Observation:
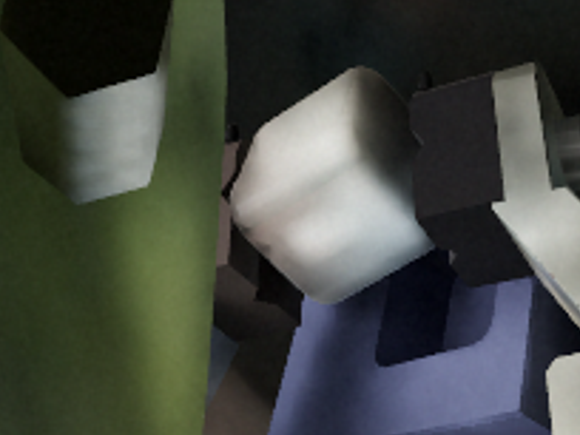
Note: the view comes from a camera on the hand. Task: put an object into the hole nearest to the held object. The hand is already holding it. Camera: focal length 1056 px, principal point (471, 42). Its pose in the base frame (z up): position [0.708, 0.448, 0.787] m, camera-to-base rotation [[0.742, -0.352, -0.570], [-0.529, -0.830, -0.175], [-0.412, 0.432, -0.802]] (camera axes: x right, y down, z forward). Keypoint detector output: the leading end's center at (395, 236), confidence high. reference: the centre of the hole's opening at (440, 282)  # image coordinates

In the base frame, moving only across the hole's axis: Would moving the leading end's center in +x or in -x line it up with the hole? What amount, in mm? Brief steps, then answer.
Move down in the image ≈ 1.6 mm, along [-0.58, -0.36, 0.73]
Move away from the camera ≈ -0.2 mm, along [-0.82, 0.25, -0.52]
x: 1.6 × -0.58 + -0.2 × -0.82 = -0.8 mm
So: -x, 0.8 mm
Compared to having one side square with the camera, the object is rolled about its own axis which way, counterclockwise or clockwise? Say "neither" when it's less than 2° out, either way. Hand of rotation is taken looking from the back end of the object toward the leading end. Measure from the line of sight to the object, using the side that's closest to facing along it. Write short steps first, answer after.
Across its leading end, its midline runs from (337, 269) to (455, 201)
Square to the camera, that would run from (339, 291) to (449, 182)
So it's rolled about 31° clockwise
So: clockwise
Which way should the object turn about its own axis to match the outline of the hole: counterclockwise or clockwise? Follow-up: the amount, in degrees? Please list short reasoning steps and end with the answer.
Across its leading end, its midline runs from (337, 269) to (455, 201)
Matched to the hole, that would run from (343, 253) to (451, 217)
So it's rolled about 17° counterclockwise
So: clockwise, 17°
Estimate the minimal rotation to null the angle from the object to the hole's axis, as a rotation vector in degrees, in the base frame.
[13, 0, 1]
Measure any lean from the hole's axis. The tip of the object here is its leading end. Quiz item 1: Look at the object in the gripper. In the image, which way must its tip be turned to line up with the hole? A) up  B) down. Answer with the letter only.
A
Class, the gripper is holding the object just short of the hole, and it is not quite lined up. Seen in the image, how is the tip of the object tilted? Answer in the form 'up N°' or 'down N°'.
down 11°
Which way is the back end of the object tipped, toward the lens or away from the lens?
Away from the lens
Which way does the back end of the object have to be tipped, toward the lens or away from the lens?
Toward the lens
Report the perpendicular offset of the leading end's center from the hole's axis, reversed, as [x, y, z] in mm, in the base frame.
[-0.7, -0.6, 1.2]
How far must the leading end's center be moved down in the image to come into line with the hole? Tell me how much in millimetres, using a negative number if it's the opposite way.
1.6
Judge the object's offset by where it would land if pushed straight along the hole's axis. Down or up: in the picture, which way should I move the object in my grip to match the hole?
down
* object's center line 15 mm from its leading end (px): (311, 149)
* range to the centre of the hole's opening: 13.1 cm
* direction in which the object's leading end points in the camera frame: [0.60, 0.71, 0.36]
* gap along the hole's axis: 9.0 mm
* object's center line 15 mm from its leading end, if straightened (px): (300, 172)
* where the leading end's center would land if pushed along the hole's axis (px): (447, 270)
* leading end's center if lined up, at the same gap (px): (388, 248)
